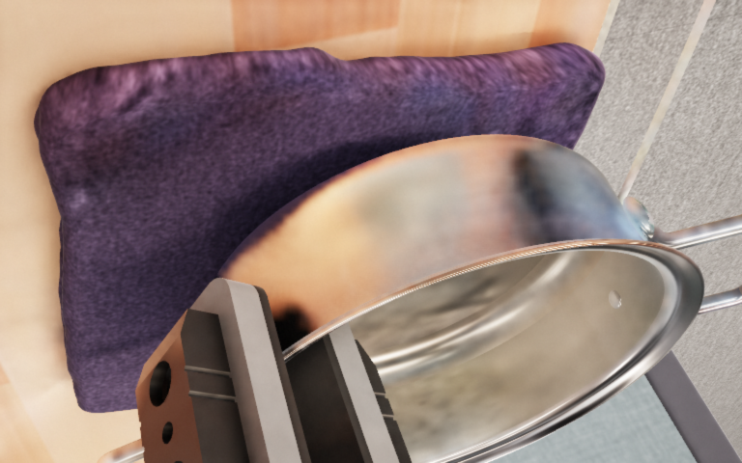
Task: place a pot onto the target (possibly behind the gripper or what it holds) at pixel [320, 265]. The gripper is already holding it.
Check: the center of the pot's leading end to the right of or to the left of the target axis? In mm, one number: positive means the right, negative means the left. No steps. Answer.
16.3

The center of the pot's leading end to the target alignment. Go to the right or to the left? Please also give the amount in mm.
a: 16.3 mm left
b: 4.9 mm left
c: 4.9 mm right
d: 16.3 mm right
a

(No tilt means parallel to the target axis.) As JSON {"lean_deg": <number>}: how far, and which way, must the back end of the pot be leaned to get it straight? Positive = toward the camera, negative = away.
{"lean_deg": 3.0}

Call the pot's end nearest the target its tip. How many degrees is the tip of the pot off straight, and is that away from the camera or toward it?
3.0°, toward the camera

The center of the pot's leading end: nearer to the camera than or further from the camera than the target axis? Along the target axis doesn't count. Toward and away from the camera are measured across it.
Nearer

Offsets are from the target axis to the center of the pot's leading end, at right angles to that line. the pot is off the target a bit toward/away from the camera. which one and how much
toward, 4.4 mm

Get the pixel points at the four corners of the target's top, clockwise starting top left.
[47, 95], [627, 71], [463, 353], [57, 430]

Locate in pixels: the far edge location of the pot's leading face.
[431, 341]

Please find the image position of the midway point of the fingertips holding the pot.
[257, 358]

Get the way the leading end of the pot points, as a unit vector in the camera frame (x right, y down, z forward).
[-0.31, -0.79, 0.52]

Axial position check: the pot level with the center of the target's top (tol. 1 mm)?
No

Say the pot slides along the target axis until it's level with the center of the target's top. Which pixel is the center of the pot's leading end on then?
[385, 224]

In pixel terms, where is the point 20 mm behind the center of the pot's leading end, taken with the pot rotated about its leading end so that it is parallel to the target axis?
[442, 346]
